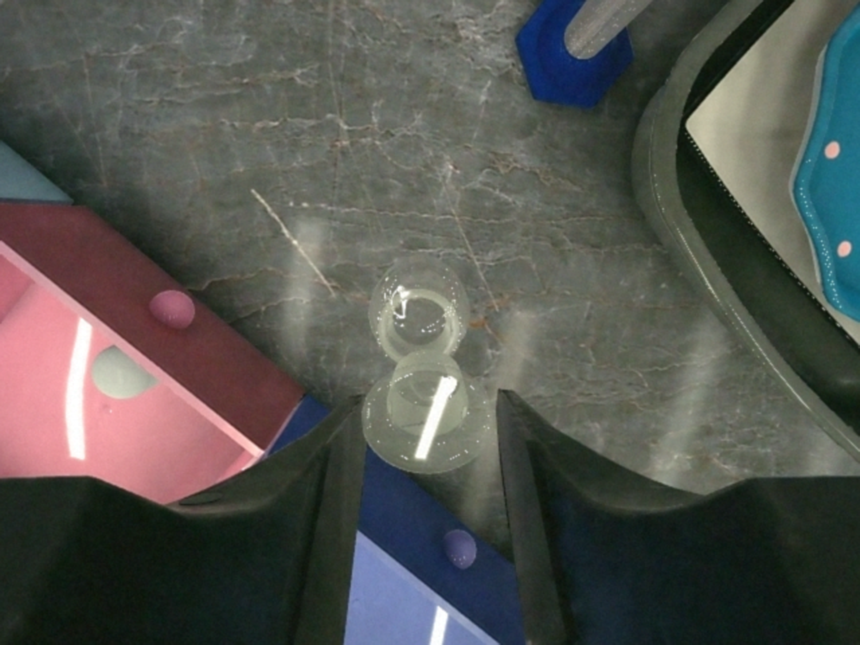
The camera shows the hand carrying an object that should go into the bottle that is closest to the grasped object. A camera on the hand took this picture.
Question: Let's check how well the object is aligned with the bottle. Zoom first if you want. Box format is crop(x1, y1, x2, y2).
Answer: crop(340, 230, 530, 420)
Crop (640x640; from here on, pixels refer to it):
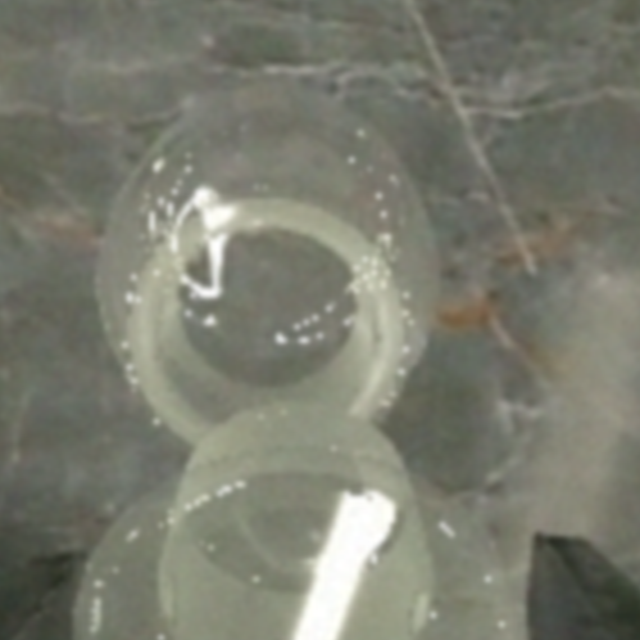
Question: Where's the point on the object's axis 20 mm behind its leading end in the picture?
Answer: [296, 627]
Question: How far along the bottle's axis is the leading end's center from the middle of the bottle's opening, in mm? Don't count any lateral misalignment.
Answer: Unclear when looking along the axis: about 19 to 40 mm. A look from the side would settle it.
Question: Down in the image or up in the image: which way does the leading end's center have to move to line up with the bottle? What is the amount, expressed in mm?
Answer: up, 9.4 mm
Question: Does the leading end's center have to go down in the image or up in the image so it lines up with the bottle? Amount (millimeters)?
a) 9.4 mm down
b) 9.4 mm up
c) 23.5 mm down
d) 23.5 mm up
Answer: b
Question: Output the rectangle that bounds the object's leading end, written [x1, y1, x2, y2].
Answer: [178, 400, 411, 594]
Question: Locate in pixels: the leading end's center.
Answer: [295, 500]
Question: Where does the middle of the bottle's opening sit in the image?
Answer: [267, 333]
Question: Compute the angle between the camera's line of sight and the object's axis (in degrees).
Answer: 33°
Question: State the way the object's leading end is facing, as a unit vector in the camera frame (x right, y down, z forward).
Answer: [-0.01, -0.45, 0.89]
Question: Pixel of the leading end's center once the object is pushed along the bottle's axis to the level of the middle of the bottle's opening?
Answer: [293, 412]
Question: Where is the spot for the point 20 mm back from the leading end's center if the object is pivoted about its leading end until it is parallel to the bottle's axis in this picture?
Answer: [297, 574]
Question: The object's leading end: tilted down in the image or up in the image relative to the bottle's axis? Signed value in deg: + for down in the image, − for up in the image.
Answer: -15
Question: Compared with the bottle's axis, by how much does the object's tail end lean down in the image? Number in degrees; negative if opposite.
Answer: 15
